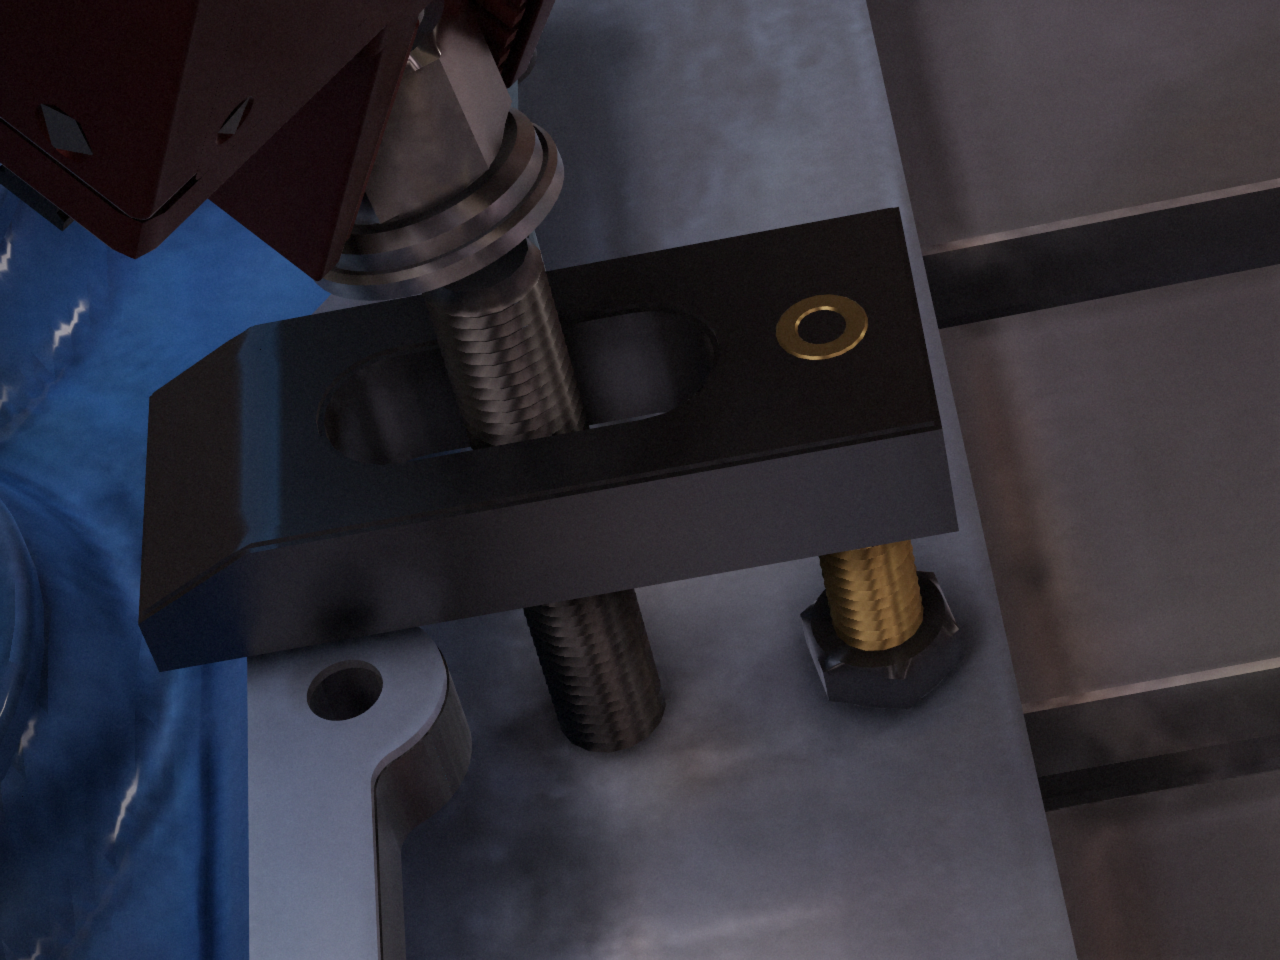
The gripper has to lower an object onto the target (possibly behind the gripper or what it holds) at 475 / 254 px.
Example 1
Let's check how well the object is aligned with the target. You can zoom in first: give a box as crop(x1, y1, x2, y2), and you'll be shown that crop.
crop(220, 0, 710, 490)
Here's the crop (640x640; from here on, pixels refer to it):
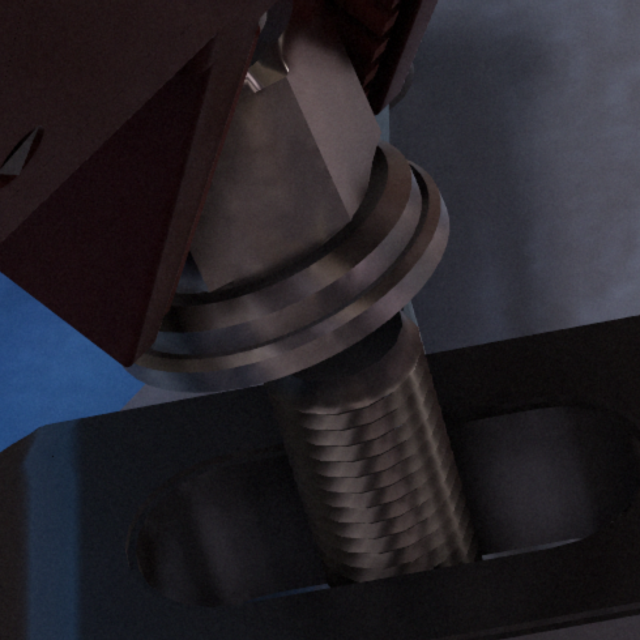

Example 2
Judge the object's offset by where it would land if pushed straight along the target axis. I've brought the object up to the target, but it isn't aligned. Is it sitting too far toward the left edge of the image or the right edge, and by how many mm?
The left edge, 3.2 mm

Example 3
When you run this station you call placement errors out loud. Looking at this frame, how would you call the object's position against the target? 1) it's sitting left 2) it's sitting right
1

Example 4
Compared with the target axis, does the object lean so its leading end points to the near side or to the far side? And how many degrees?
Near side, 10°

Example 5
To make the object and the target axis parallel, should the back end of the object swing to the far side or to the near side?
Near side

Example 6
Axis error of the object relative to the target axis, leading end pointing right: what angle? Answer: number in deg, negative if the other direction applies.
7

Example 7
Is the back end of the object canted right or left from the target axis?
Left

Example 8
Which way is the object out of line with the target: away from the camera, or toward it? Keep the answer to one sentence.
It is out of line toward the camera.

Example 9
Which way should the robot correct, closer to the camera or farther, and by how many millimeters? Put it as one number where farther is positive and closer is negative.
+1.1 mm

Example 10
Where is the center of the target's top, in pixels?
[334, 332]

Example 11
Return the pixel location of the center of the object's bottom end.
[280, 278]

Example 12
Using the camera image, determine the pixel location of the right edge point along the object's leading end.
[446, 208]

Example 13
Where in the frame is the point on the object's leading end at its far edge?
[258, 194]

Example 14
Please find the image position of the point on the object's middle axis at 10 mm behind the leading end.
[237, 187]

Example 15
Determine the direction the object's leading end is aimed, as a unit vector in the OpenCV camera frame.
[0.33, 0.75, 0.58]

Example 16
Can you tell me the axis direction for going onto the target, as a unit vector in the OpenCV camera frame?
[0.18, 0.68, 0.71]

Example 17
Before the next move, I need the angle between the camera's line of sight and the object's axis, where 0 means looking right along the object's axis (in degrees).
61°

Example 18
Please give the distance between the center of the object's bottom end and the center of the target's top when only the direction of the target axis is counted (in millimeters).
8.8 mm

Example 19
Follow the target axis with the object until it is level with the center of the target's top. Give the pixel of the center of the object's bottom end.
[302, 351]

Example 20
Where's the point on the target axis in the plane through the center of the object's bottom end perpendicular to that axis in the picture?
[312, 260]

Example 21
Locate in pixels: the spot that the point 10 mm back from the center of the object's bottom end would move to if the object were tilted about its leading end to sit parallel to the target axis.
[253, 193]

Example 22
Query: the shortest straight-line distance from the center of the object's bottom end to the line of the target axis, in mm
3.4 mm
